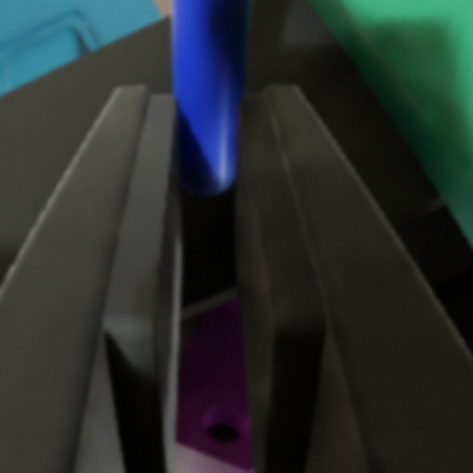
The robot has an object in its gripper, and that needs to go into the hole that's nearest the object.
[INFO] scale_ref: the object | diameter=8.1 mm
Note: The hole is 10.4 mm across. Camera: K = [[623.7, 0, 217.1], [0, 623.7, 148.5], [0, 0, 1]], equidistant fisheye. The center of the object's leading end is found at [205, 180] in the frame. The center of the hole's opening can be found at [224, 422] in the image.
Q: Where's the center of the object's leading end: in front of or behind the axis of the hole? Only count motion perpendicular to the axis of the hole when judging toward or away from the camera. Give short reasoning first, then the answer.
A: Leading end at [205, 180], hole at [224, 422]
Gap along the axis ≈ 87.9 mm
Pushed straight in, it lands at [197, 411]
Its miss has a component of 7.9 px away from the viewer
Scale that way ≈ 3.7 px/mm
Offset = 7.9 / 3.7 = 2.1 mm
Answer: behind
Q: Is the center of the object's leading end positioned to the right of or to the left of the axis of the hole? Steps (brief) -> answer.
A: Leading end at [205, 180], hole at [224, 422]
Gap along the axis ≈ 87.9 mm
Pushed straight in, it lands at [197, 411]
Its miss has a component of 27.5 px to the left
Scale that way ≈ 4.04 px/mm
Offset = 27.5 / 4.04 = 6.8 mm
Answer: left
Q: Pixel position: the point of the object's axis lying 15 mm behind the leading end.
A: [208, 94]
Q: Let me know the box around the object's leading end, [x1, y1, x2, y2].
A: [176, 160, 234, 203]
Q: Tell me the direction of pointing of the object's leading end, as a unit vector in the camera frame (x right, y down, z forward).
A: [-0.04, 0.70, 0.72]
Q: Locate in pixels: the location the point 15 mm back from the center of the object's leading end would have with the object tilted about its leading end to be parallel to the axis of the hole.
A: [208, 94]
